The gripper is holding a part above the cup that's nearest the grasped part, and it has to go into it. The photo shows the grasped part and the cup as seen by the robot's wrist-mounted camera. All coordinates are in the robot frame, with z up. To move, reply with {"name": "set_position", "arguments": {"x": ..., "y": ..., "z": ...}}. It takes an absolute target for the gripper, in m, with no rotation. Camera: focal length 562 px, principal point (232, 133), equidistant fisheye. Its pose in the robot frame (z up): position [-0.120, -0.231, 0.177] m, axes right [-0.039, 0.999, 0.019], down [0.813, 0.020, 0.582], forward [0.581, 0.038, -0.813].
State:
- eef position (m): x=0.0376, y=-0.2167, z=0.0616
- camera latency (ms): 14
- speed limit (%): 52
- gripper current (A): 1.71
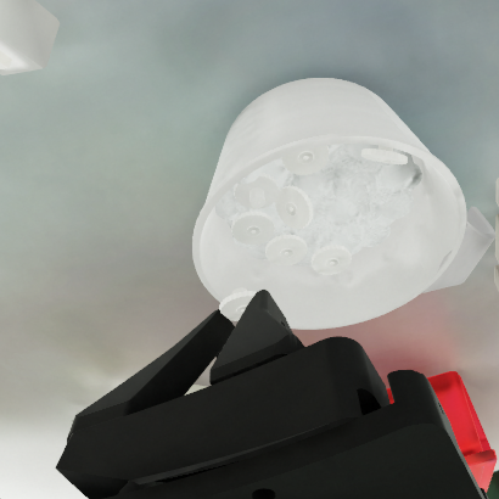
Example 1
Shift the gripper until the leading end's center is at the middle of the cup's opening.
{"name": "set_position", "arguments": {"x": 0.0203, "y": -0.1863, "z": 0.0580}}

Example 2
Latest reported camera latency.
14 ms
